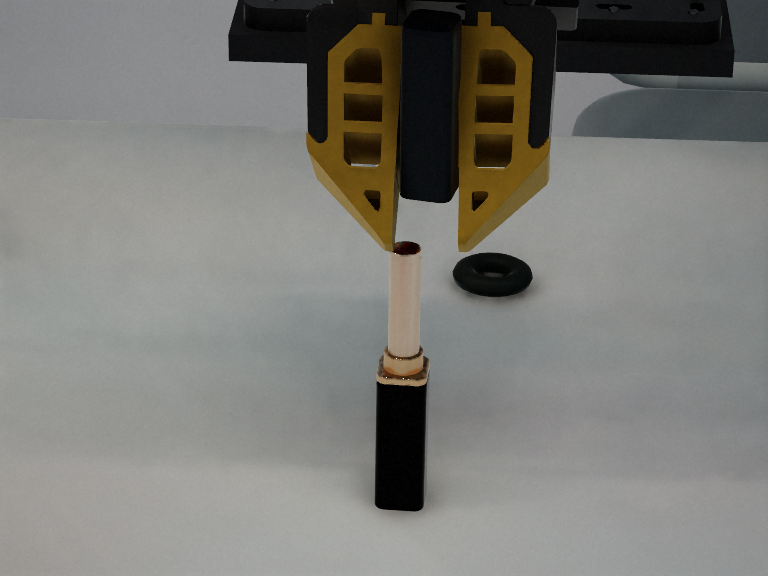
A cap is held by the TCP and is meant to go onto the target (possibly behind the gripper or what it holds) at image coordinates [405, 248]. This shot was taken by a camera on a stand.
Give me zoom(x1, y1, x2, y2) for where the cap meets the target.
zoom(310, 70, 530, 290)
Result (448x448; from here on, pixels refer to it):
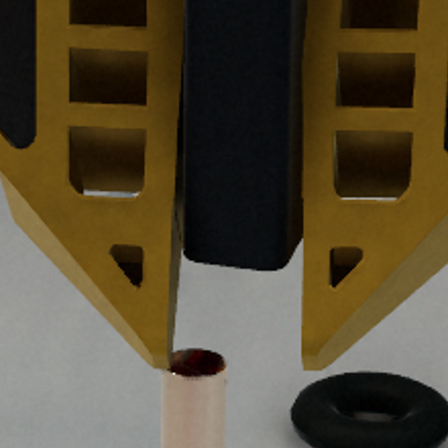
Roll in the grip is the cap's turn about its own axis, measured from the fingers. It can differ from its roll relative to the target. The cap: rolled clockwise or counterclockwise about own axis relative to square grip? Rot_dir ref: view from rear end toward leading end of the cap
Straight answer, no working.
Clockwise
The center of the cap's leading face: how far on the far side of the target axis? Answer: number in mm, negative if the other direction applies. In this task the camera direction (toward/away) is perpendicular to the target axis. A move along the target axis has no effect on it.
2
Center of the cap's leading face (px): (243, 243)
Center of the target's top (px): (194, 362)
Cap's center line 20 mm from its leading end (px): (245, 113)
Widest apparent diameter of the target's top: 66 px
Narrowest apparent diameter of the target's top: 29 px
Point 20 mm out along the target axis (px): (197, 233)
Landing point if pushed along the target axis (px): (241, 357)
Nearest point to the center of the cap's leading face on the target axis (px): (197, 248)
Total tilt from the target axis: 2°
